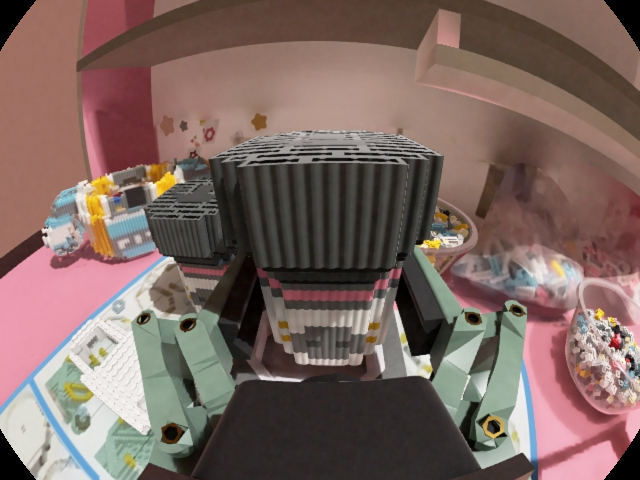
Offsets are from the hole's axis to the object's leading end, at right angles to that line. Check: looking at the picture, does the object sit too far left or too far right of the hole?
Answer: Too far right
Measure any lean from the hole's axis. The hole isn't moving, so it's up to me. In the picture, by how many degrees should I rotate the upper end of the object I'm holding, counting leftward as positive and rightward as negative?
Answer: -6°
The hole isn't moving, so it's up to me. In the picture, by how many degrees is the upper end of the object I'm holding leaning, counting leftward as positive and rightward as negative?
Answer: 6°
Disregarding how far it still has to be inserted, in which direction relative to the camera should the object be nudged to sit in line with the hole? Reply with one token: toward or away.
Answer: toward
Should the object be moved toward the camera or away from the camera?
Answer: toward the camera
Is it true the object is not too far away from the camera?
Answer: No
